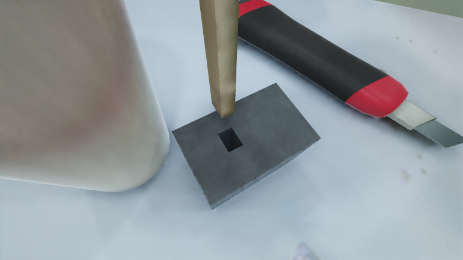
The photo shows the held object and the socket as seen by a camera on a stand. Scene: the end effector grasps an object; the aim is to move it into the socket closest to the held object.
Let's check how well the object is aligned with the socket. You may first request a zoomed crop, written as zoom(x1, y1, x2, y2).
zoom(150, 40, 300, 190)
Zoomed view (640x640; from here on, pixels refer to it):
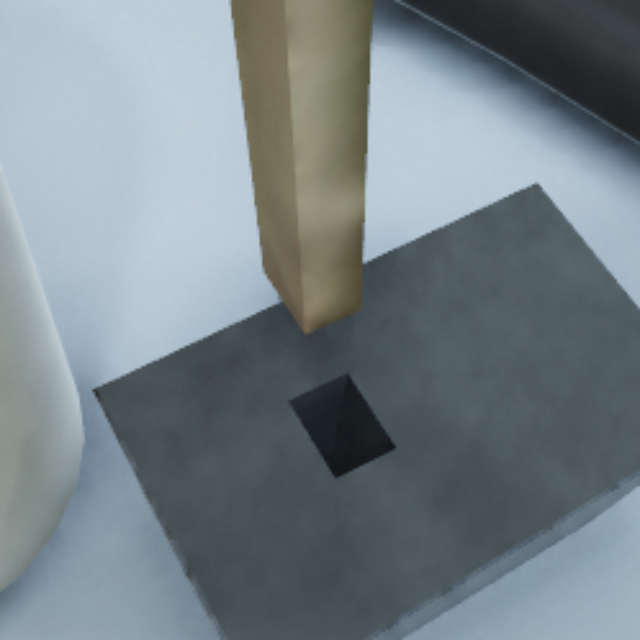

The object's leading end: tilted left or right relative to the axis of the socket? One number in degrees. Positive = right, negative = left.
4.8

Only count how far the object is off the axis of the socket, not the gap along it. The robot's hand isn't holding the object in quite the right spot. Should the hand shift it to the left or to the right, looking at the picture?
It should shift it to the right.

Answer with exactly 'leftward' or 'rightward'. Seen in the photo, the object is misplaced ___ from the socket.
leftward

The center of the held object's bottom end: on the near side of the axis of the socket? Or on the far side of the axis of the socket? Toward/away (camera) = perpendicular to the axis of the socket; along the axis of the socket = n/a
far side

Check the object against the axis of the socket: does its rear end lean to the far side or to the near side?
far side

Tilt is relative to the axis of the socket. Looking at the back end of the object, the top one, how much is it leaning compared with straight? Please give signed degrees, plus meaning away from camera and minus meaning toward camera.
+6.5°

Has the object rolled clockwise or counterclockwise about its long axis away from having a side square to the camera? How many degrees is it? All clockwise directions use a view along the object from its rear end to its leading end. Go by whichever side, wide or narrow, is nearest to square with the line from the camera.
counterclockwise, 27.1 deg
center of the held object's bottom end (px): (311, 291)
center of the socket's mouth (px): (341, 424)
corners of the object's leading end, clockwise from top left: (263, 273), (316, 250), (361, 310), (306, 335)
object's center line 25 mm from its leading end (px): (302, 76)
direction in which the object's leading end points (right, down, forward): [-0.01, 0.52, 0.86]
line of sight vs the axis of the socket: 21.8 deg
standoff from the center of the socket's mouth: 8.9 mm
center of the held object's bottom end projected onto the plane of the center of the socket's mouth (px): (308, 334)
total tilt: 8.1 deg
